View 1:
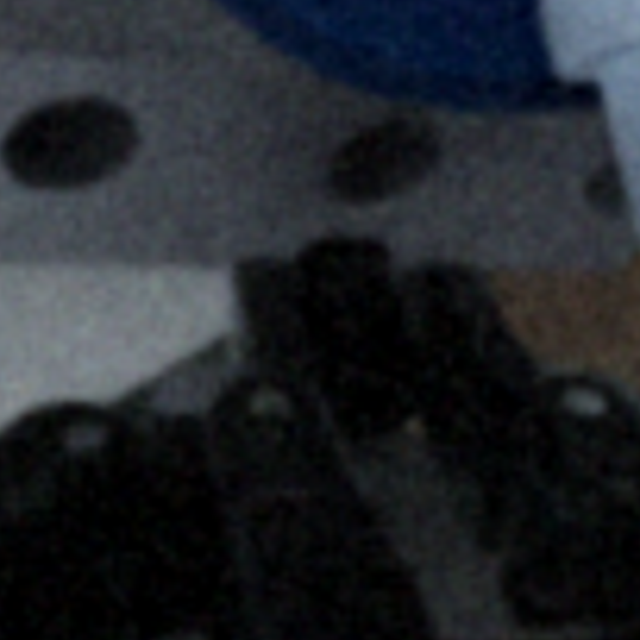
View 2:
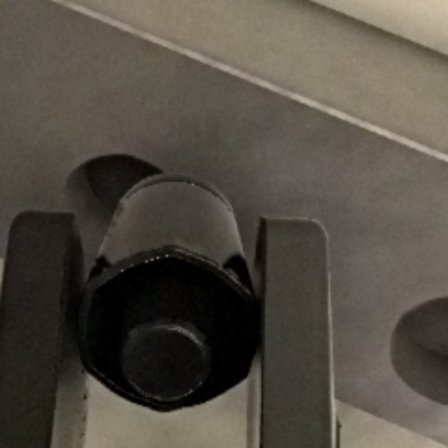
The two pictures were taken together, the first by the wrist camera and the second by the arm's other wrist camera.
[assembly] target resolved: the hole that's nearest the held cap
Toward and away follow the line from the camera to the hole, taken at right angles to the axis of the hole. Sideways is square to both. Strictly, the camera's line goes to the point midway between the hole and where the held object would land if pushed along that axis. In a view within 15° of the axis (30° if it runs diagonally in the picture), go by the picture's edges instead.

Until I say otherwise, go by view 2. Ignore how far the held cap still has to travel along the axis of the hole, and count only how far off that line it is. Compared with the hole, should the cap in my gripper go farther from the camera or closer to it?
It should go farther from the camera.
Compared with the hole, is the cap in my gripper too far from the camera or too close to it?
It's too close to the camera.
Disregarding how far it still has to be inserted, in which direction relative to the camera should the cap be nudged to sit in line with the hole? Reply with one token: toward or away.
away
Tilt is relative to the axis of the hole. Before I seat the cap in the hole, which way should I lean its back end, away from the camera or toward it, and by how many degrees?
Away from the camera, by 10 degrees.
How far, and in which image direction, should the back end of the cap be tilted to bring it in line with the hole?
9° to the left
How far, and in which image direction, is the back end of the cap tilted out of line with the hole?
9° to the right
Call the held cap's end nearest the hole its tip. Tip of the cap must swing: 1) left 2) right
2
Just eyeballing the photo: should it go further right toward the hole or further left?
It should go further left.
